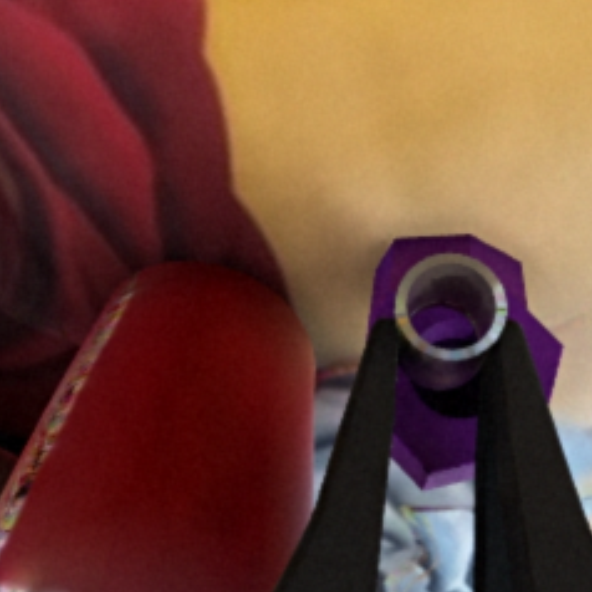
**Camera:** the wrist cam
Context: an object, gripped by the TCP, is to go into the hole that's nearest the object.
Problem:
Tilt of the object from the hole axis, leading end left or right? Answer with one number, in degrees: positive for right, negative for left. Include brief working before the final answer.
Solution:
Leading end at (439, 343)
10 mm back along its center line: (445, 326)
If it were straight, that would be at (444, 322)
The difference has a component of 1.5 px right
At about 6.94 px/mm, that's 1.5 / 6.94 = 0.2 mm
Its rear end leans asin(0.2 / 10) = 1° that way, so its leading end points left
So: -1
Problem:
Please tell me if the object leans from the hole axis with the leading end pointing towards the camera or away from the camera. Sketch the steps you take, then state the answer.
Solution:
Leading end at (439, 343)
10 mm back along its center line: (445, 326)
If it were straight, that would be at (444, 322)
The difference has a component of 3.5 px towards the camera
At about 6.55 px/mm, that's 3.5 / 6.55 = 0.5 mm
Its rear end leans asin(0.5 / 10) = 3° that way, so its leading end points away from the camera
So: away
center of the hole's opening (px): (460, 367)
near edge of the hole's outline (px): (446, 416)
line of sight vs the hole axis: 17°
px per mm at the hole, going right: 5.9
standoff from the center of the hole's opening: 10.5 mm
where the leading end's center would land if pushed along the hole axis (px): (435, 362)
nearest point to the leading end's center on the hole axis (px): (466, 349)
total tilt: 3°
